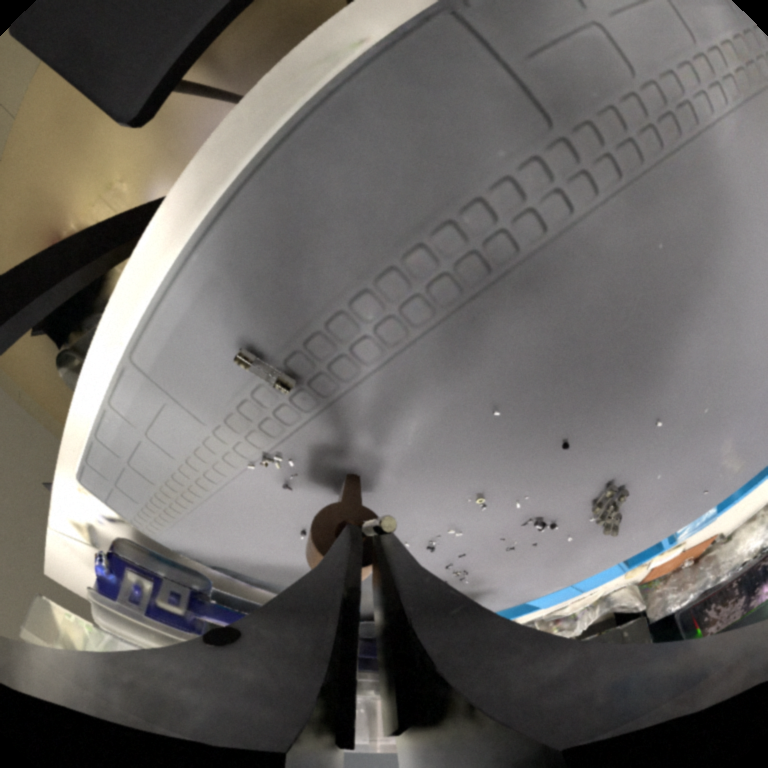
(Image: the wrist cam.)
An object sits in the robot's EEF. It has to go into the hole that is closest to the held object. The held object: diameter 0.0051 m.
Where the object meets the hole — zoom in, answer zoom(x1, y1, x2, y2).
zoom(300, 460, 450, 610)
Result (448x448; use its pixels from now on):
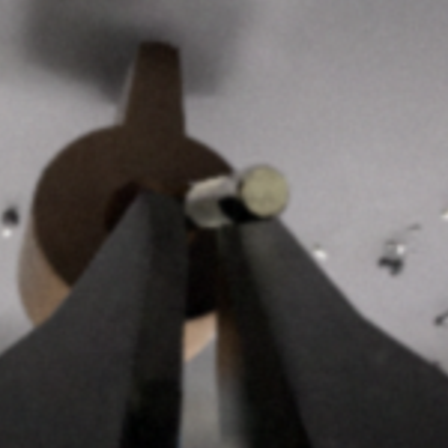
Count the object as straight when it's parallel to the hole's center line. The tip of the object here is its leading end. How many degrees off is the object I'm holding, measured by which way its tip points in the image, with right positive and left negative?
-15°
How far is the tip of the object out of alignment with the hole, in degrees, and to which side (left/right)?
15 degrees, left
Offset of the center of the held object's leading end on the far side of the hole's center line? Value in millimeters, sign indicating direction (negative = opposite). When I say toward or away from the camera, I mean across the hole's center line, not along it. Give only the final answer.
-3.0
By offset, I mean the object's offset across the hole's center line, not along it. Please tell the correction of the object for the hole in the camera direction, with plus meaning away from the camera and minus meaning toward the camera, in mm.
+3.0 mm
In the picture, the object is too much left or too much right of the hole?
Too much right
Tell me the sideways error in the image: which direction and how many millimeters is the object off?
Right, 3.5 mm
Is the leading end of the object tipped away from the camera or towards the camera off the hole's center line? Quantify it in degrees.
19 deg away
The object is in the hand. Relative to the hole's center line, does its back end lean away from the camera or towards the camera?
towards
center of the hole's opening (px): (149, 219)
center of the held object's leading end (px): (190, 208)
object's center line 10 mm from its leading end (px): (225, 200)
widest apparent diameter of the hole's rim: 92 px
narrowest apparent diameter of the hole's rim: 77 px
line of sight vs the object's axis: 20 deg
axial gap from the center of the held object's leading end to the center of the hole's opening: 11.1 mm
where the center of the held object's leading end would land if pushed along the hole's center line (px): (167, 252)
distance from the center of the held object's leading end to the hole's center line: 4.6 mm
